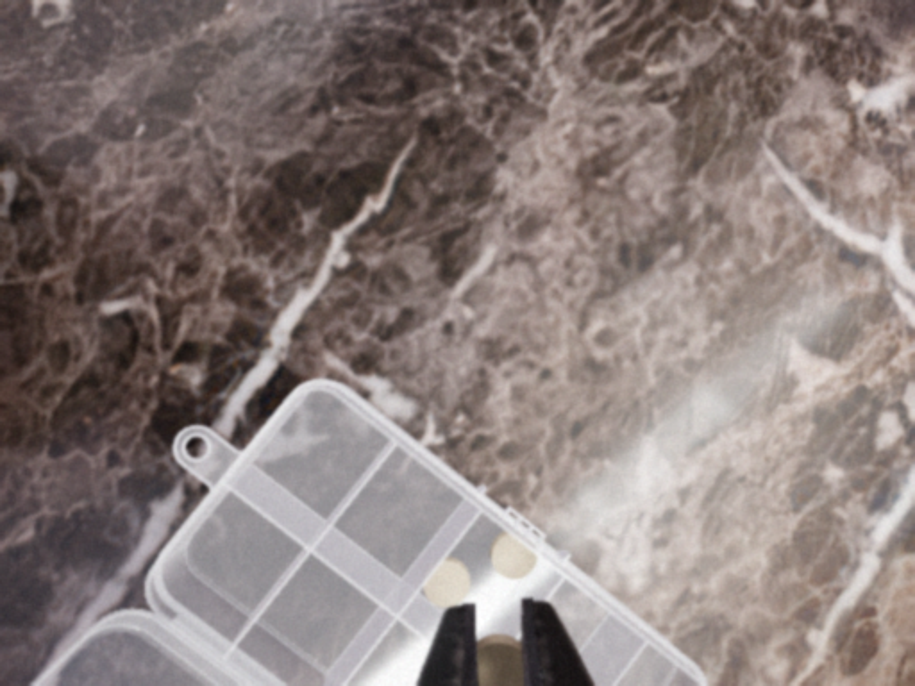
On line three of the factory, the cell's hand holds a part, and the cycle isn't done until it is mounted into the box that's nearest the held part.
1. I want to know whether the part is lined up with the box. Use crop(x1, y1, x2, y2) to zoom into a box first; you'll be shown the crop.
crop(300, 406, 580, 686)
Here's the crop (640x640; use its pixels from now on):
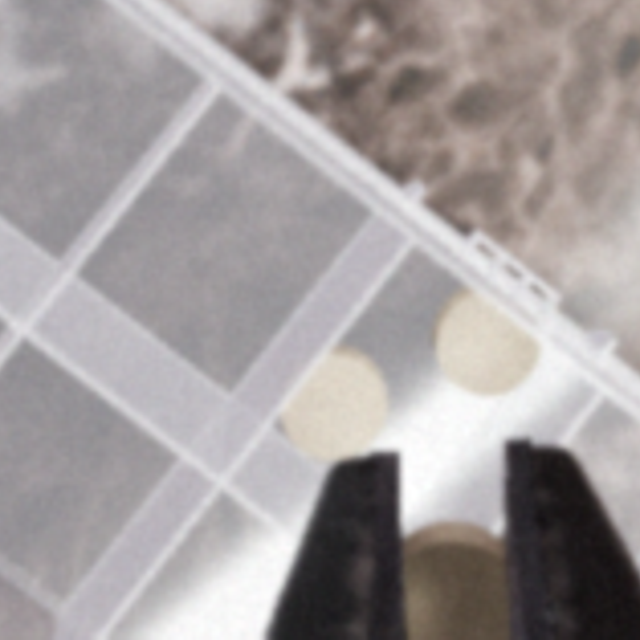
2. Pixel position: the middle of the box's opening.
[414, 436]
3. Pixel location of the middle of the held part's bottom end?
[453, 582]
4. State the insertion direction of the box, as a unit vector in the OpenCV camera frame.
[-0.06, 0.00, 1.00]
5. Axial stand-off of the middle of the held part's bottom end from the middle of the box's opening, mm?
25.2 mm
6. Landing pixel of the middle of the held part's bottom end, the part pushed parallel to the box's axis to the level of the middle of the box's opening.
[419, 435]
